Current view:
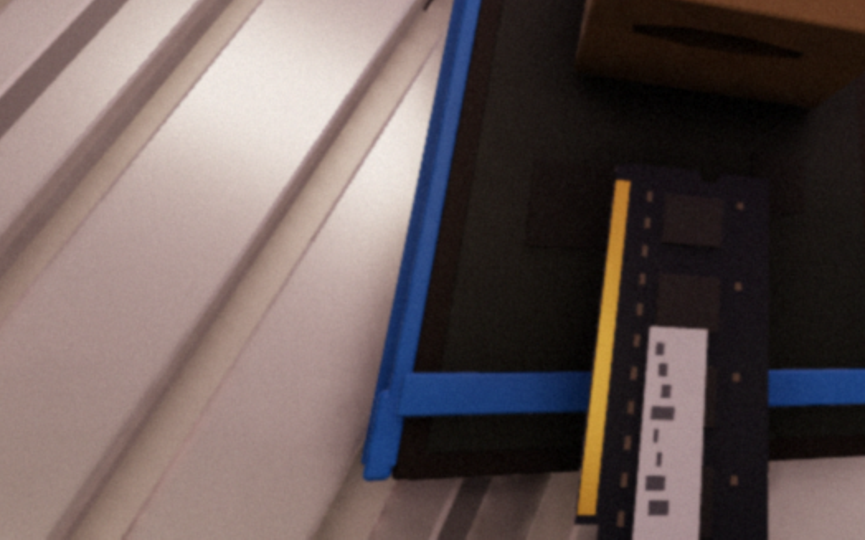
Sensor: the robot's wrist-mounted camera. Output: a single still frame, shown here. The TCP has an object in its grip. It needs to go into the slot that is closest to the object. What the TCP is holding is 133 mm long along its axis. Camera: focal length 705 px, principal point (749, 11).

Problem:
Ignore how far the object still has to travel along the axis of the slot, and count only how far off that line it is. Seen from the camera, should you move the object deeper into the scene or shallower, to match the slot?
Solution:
Shallower

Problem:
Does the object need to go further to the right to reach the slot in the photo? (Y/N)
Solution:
Y

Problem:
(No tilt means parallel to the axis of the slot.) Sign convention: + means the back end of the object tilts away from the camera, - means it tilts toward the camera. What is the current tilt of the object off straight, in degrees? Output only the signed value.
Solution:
-6

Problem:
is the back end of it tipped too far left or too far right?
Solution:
right

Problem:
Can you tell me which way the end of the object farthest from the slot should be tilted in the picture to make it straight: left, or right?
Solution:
Left

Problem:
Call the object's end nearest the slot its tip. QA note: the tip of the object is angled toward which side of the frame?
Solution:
Left
